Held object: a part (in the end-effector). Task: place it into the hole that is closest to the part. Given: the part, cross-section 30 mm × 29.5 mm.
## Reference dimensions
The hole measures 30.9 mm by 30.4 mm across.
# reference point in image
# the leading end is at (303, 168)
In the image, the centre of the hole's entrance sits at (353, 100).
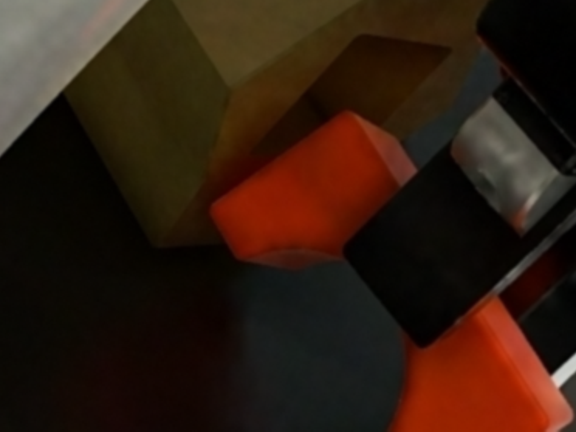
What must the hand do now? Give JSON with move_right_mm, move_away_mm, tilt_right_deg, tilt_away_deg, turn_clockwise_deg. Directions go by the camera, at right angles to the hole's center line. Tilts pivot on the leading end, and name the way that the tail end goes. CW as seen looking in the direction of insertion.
{"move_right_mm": 14.1, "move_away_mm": -3.3, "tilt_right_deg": 2, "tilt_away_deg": -6, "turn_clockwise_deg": -19}
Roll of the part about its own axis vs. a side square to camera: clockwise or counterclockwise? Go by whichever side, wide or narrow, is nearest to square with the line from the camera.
counterclockwise
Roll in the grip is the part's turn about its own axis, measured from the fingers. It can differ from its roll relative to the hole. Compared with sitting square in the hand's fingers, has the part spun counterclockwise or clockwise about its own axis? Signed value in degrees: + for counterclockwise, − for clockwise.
-10
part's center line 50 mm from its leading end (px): (454, 412)
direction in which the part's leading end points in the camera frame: [-0.52, -0.81, 0.29]
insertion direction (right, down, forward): [-0.52, -0.76, 0.39]
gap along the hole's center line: 4.1 mm
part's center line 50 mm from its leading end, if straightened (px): (458, 404)
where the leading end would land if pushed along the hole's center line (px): (292, 151)
